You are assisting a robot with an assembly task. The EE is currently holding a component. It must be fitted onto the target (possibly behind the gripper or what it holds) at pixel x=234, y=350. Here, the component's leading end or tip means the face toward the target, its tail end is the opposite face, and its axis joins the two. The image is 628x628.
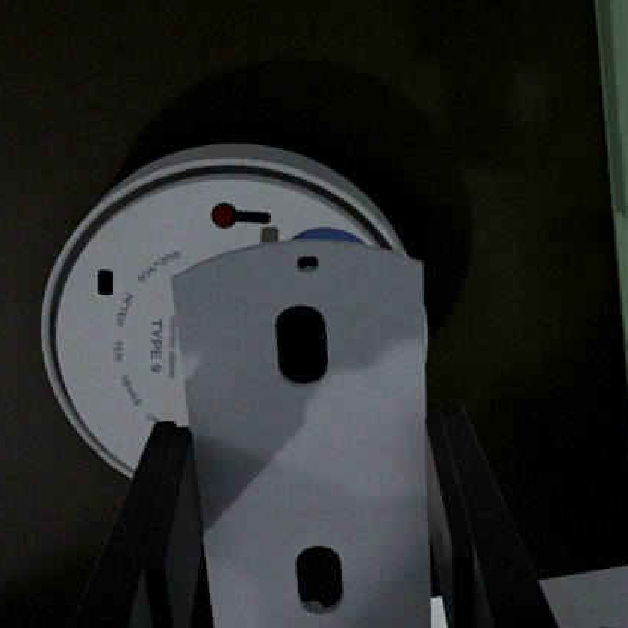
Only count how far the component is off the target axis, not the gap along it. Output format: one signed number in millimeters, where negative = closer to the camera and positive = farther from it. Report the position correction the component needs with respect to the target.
16.7

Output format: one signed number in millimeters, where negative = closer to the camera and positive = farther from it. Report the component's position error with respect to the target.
-16.7

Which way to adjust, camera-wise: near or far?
Far.

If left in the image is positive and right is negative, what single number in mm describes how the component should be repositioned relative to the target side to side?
+18.5 mm

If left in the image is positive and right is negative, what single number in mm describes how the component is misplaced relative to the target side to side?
-18.5 mm

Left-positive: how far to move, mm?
18.5 mm
